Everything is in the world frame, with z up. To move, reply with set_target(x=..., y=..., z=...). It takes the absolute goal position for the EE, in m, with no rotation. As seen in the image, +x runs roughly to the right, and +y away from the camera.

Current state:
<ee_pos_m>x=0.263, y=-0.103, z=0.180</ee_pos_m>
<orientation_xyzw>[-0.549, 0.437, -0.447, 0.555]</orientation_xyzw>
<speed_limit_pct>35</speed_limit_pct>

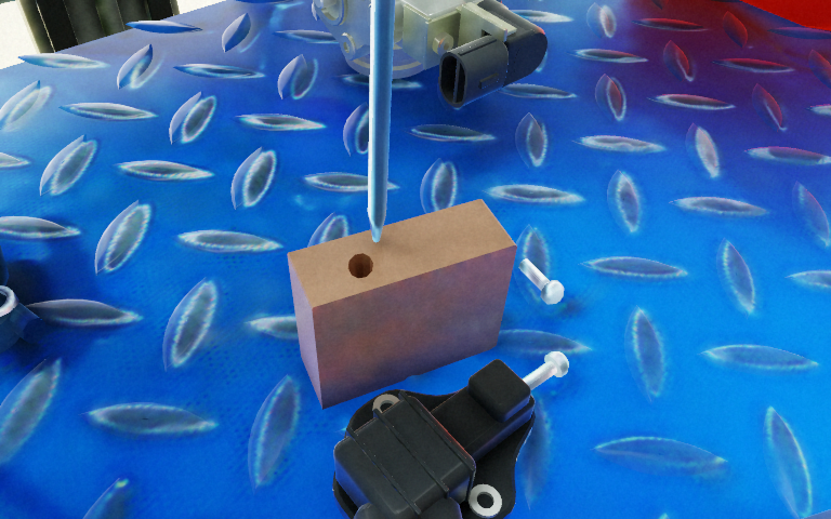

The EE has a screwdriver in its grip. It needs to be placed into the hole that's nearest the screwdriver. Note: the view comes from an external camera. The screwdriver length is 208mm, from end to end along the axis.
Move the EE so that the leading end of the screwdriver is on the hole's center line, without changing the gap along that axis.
set_target(x=0.260, y=-0.111, z=0.180)
